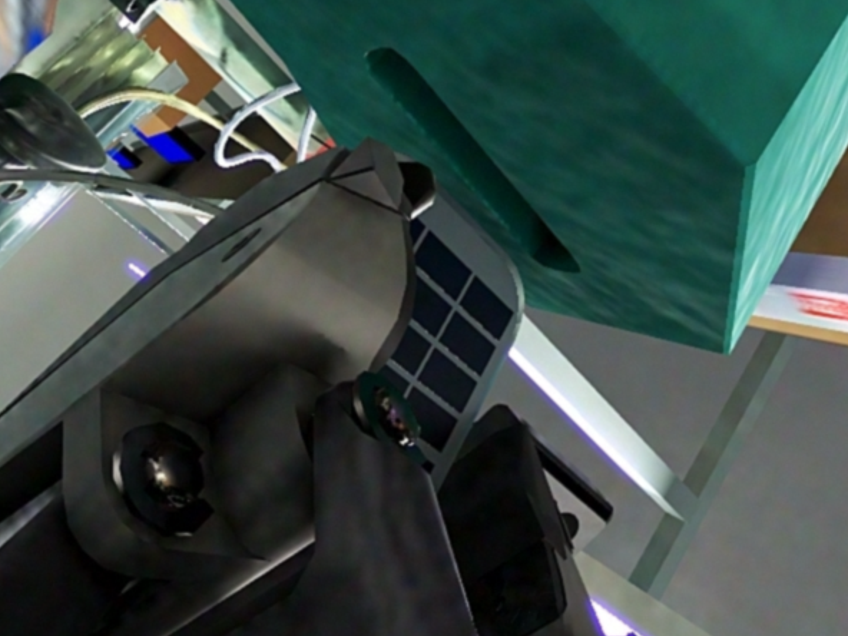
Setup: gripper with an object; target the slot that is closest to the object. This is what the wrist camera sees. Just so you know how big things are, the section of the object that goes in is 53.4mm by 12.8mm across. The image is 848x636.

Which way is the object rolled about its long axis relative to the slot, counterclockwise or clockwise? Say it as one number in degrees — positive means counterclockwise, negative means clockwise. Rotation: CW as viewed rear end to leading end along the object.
-5

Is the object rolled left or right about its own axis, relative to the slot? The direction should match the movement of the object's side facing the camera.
Right
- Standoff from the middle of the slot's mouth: 2 mm

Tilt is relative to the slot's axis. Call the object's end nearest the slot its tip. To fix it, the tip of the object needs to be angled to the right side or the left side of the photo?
It needs to be angled to the right side.
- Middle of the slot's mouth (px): (477, 171)
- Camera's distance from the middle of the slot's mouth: 11.9 cm

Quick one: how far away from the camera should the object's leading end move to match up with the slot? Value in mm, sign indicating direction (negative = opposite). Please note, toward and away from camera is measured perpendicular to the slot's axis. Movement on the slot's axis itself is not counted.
-19

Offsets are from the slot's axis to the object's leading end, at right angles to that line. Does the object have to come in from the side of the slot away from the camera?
Yes
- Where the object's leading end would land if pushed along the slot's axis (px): (458, 204)
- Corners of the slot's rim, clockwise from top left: (354, 56), (393, 42), (589, 275), (540, 267)
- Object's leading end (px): (453, 211)
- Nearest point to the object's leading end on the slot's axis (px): (472, 178)
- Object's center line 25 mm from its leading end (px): (389, 317)

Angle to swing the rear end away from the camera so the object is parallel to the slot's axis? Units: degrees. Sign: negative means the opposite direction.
4

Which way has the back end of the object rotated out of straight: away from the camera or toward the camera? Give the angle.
Toward the camera, 4°
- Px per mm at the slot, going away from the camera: 2.3
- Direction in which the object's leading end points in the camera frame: [0.47, -0.80, 0.37]
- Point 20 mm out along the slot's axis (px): (408, 260)
